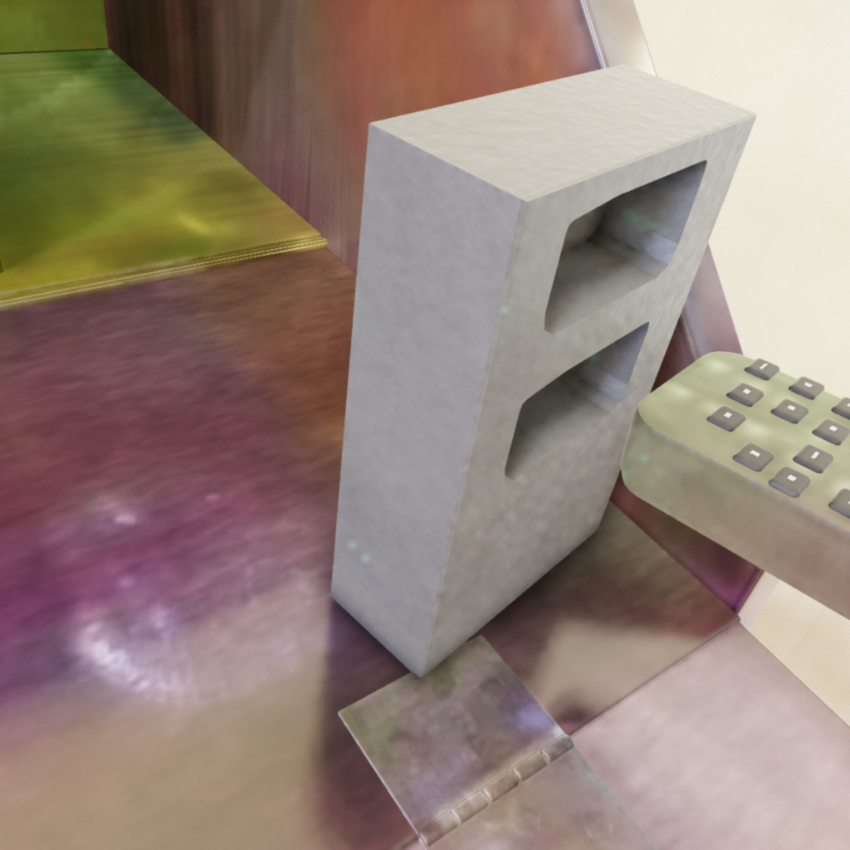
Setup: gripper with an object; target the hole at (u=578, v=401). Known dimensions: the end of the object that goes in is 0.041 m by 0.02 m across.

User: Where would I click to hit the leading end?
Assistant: (662, 408)
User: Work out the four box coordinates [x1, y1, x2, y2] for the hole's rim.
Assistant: [499, 319, 651, 490]
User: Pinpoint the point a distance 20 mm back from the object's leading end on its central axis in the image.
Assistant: (749, 452)
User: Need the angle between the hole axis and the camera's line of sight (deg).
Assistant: 70
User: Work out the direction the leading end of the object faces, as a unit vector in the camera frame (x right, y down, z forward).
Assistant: [-0.73, -0.46, 0.52]
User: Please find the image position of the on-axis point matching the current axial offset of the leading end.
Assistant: (627, 432)
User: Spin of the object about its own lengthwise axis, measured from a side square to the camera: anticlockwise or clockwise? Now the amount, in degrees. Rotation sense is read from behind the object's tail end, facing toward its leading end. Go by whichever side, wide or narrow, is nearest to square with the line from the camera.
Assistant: 34° anticlockwise
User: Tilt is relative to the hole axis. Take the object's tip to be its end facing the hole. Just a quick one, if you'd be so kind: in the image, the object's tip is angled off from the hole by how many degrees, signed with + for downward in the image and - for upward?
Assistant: +4°
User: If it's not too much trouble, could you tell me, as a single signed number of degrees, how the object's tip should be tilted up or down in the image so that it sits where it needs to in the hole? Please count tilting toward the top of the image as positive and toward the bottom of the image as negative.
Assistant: +4°
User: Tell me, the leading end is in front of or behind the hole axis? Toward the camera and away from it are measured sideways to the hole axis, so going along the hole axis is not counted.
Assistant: behind
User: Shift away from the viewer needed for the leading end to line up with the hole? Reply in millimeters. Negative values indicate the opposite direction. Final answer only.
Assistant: -11.9
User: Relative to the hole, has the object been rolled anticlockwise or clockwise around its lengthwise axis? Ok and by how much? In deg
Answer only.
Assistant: 1° clockwise
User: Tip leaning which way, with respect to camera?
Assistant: Away from the camera.
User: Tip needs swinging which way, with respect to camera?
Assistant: Toward the camera.
